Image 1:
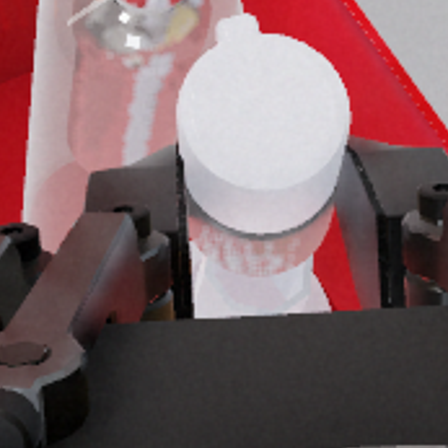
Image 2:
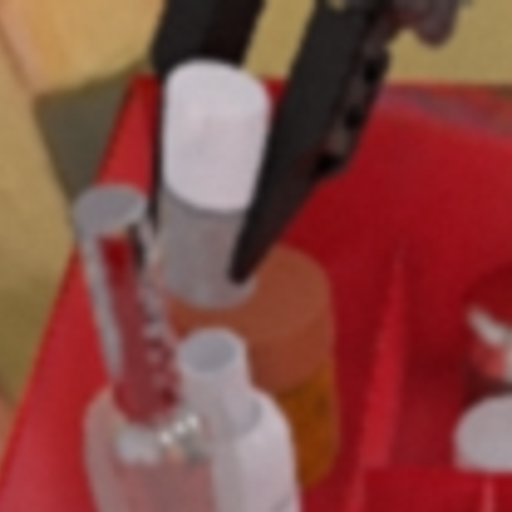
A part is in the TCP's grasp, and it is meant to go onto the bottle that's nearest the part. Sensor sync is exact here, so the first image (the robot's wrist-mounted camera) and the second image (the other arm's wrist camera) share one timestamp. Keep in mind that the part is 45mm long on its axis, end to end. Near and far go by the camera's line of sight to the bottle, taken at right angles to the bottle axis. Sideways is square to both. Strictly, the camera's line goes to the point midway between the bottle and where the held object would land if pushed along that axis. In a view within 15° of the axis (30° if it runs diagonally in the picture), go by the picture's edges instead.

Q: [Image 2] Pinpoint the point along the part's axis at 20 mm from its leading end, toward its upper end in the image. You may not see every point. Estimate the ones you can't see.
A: [210, 199]
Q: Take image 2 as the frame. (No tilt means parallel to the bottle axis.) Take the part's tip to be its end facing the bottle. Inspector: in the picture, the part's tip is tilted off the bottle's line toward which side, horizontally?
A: Left
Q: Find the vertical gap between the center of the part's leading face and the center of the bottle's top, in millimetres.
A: 21.2
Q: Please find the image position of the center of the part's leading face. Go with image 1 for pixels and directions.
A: [256, 202]
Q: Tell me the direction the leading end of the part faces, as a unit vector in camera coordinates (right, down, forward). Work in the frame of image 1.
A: [0.03, 0.46, 0.89]
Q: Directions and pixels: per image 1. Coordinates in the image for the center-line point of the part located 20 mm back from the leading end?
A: [259, 165]
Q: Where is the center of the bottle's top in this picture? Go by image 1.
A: [259, 264]
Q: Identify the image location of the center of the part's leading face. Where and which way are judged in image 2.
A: [205, 282]
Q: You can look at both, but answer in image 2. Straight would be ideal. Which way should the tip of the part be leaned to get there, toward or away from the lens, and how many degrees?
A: Away from the lens, 2.1°
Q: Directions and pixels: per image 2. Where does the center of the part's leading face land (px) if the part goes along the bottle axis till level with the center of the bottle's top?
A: [218, 359]
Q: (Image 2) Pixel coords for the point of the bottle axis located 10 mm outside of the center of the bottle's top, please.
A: [202, 317]
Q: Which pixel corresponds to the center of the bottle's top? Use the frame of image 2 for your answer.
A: [208, 352]
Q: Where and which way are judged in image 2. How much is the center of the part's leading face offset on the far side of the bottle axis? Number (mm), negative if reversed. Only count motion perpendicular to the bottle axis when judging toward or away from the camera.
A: -3.3
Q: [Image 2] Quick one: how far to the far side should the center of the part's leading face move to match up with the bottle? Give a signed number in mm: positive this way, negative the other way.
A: 3.3
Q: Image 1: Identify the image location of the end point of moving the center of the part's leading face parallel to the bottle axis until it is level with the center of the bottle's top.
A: [237, 259]
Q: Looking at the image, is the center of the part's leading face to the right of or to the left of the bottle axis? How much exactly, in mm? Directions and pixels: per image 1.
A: 4.0 mm left
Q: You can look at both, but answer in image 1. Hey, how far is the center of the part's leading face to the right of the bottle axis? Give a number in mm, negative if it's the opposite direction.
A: -4.0
